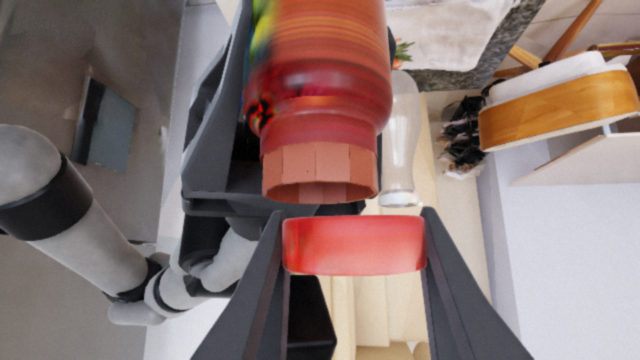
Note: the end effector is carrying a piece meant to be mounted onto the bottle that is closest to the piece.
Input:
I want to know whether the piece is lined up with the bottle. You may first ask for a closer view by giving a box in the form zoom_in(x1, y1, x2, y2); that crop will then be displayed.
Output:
zoom_in(190, 70, 480, 360)
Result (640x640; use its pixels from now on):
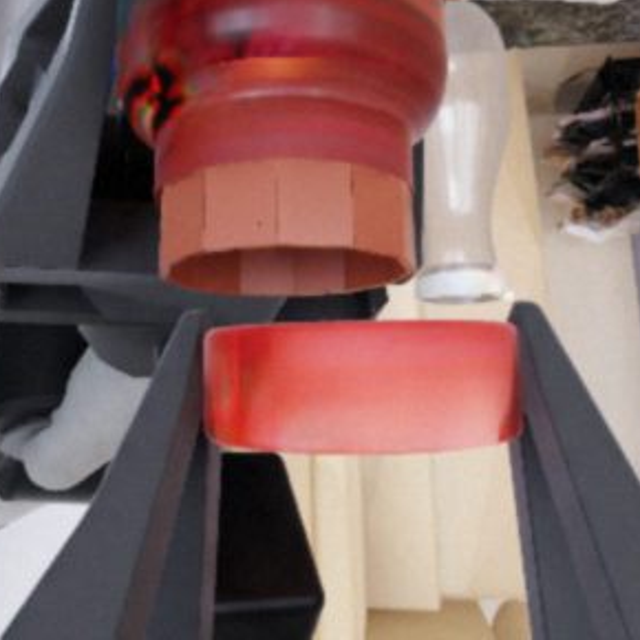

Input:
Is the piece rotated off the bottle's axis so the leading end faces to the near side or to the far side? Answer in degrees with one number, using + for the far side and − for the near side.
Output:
-6

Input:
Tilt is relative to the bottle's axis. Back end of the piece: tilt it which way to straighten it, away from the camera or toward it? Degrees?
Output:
Toward the camera, 6°

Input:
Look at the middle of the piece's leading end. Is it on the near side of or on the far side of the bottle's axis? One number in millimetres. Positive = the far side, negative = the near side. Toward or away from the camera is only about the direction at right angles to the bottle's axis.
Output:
-2.5

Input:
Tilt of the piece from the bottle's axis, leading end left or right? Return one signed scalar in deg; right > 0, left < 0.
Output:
0

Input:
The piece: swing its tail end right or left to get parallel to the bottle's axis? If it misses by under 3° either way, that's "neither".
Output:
neither

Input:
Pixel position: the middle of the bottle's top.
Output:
(286, 275)

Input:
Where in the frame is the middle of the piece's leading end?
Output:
(357, 326)

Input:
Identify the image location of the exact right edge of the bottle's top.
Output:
(414, 273)

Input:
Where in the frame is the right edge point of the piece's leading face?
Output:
(512, 323)

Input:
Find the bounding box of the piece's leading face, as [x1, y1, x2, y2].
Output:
[205, 318, 516, 330]

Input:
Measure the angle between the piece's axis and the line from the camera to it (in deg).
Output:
88°

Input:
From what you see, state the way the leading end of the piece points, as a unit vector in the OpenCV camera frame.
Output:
[-0.02, -0.99, 0.15]

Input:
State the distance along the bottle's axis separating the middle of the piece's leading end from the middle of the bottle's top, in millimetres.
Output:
8.6 mm

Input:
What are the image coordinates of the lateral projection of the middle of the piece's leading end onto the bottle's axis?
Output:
(286, 329)

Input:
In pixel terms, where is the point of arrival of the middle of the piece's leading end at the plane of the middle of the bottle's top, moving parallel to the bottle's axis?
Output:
(355, 271)
